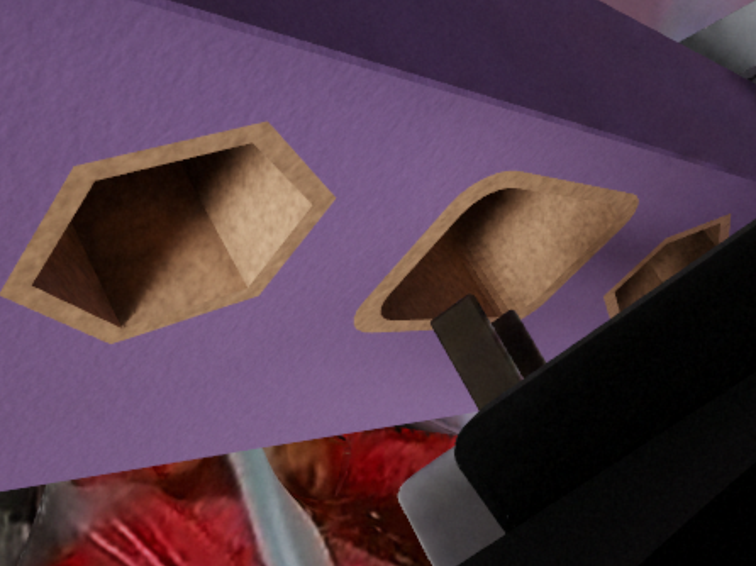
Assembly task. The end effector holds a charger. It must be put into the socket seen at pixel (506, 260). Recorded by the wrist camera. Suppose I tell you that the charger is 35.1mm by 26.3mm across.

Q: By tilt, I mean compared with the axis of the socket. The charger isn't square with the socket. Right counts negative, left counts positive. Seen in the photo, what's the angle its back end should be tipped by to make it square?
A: -2°
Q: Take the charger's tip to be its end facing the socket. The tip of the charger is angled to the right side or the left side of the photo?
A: It is angled to the right side.
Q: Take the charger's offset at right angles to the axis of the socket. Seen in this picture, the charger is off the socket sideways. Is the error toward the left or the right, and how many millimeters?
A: Toward the left, 7 mm
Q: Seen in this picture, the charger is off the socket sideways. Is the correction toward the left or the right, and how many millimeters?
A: Toward the right, 7 mm
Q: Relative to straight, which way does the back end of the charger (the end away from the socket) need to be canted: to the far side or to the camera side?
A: Camera side
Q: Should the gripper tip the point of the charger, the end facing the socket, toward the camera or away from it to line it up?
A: Away from it
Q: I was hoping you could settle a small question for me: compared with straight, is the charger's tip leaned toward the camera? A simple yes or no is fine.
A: Yes
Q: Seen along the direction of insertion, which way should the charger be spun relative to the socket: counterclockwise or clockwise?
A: It should be spun counterclockwise.
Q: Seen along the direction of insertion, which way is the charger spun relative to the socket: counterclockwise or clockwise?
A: It's spun clockwise.
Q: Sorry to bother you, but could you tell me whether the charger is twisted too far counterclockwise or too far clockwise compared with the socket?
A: Clockwise
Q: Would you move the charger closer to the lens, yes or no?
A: No
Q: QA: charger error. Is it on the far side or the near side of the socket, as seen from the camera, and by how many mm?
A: Near side, 21 mm
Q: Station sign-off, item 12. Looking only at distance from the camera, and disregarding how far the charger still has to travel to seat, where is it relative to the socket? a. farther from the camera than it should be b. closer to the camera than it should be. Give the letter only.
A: b
